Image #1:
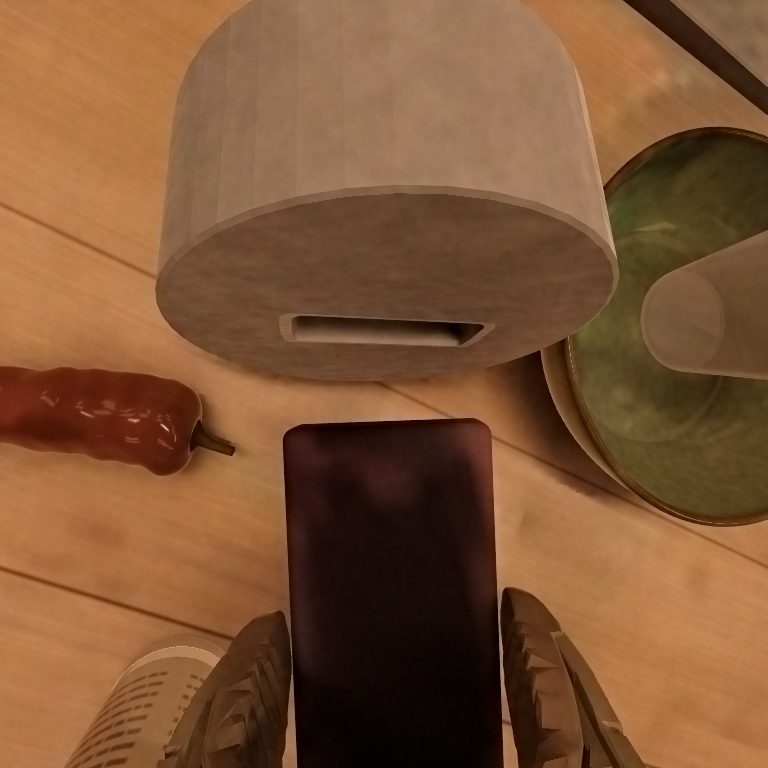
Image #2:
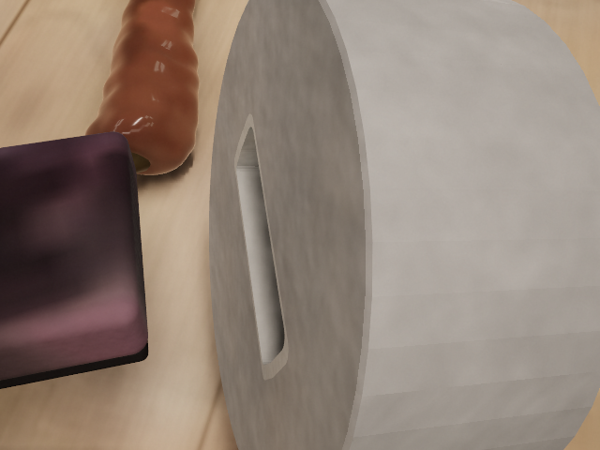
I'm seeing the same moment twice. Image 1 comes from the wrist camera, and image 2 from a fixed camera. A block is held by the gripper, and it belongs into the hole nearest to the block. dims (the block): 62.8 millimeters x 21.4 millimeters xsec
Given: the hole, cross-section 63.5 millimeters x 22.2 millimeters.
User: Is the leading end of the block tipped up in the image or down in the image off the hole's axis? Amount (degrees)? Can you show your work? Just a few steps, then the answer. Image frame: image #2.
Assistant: Leading end at (139, 235)
30 mm back along its center line: (14, 256)
If it were straight, that would be at (7, 237)
The difference has a component of 19.7 px down in the image
At about 4.18 px/mm, that's 19.7 / 4.18 = 4.7 mm
Its back end leans asin(4.7 / 30) = 9° that way, so its leading end points up in the image
Final answer: Up, 9 degrees
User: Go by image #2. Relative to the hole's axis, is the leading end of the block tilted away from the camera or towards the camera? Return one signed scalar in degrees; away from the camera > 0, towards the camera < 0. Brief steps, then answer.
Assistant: If it were straight, the block would be seen about 85° from end-on
It's seen about 96° from end-on
Its back end leans 96 - 85 = 11° away from the camera, so its leading end points towards the camera
Final answer: -11
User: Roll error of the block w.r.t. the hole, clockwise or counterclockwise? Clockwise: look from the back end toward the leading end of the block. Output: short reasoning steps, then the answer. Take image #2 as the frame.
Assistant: Across its leading end, its midline runs from (133, 155) to (146, 338)
Matched to the hole, that would run from (127, 135) to (152, 352)
So it's rolled about 15° counterclockwise
Final answer: Counterclockwise
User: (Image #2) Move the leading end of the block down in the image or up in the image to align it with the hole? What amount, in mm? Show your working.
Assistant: Leading end at (139, 235), hole at (257, 242)
Gap along the axis ≈ 30.7 mm
Pushed straight in, it lands at (257, 233)
Its miss has a component of 8.5 px up in the image
Scale that way ≈ 3.75 px/mm
Offset = 8.5 / 3.75 = 2.3 mm
Final answer: Down, 2.3 mm
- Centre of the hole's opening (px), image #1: (387, 332)
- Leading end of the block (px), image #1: (386, 421)
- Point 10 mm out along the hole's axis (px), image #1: (388, 360)
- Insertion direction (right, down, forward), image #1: [-0.04, -0.97, 0.24]
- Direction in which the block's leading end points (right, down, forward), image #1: [-0.04, -1.00, -0.01]
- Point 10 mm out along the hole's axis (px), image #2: (220, 243)
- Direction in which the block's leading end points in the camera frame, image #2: [0.98, -0.17, 0.14]
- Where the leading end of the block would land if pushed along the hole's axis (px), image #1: (382, 331)
